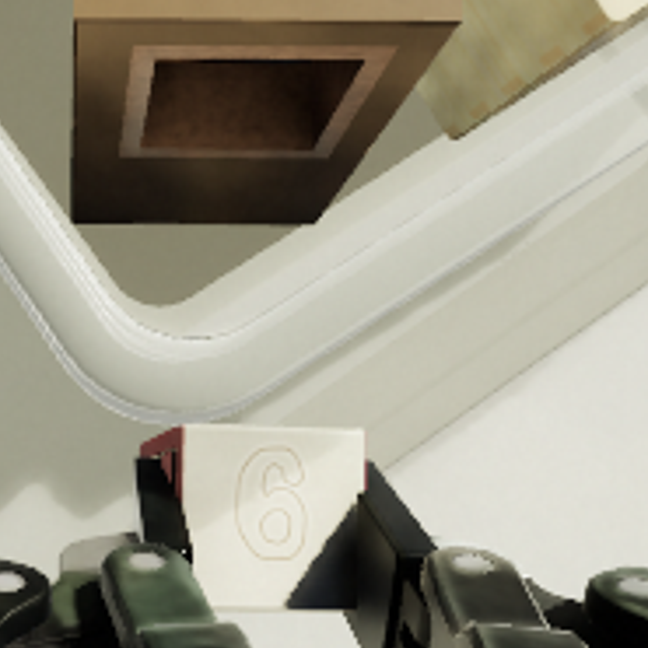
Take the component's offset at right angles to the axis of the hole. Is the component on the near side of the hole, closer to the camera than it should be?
No
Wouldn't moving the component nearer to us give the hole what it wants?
Yes
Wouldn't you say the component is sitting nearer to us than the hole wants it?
No
